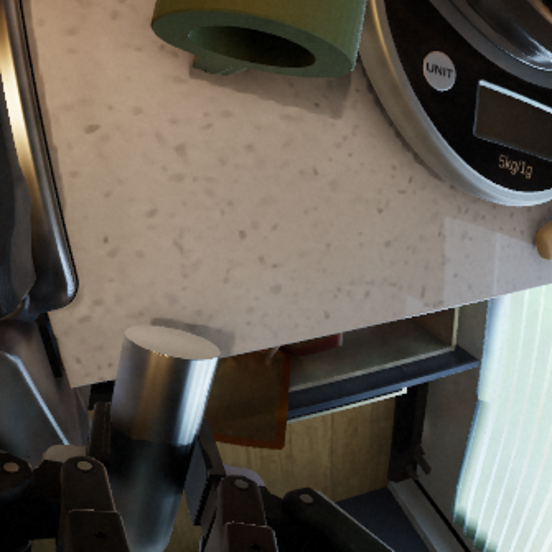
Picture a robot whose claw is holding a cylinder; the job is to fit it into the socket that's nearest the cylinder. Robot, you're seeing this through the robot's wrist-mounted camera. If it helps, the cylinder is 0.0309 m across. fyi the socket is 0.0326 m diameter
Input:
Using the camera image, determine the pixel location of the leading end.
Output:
[172, 341]
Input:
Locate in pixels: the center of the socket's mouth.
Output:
[252, 48]
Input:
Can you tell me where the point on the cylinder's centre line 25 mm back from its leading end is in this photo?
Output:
[157, 410]
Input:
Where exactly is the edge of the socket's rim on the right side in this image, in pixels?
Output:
[314, 63]
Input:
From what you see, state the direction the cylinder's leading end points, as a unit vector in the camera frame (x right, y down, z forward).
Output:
[0.22, -0.94, -0.26]
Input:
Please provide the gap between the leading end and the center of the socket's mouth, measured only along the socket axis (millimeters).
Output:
88.3
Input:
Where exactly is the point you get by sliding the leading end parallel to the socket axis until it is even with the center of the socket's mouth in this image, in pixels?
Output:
[230, 56]
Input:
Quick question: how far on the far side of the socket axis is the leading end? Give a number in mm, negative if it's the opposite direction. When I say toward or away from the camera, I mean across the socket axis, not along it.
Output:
14.6
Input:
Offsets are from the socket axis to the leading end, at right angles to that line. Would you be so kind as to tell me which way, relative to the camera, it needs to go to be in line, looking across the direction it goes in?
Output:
Toward the camera
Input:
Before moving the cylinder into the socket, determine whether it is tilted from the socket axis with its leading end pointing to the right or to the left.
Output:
right
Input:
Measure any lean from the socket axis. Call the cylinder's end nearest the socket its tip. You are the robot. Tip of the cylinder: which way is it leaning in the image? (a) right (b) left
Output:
a
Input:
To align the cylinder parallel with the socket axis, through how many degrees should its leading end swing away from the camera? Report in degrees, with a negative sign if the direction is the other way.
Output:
-6.3
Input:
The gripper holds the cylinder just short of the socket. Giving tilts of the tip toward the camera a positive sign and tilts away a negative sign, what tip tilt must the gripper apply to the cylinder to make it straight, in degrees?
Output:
+6.3°
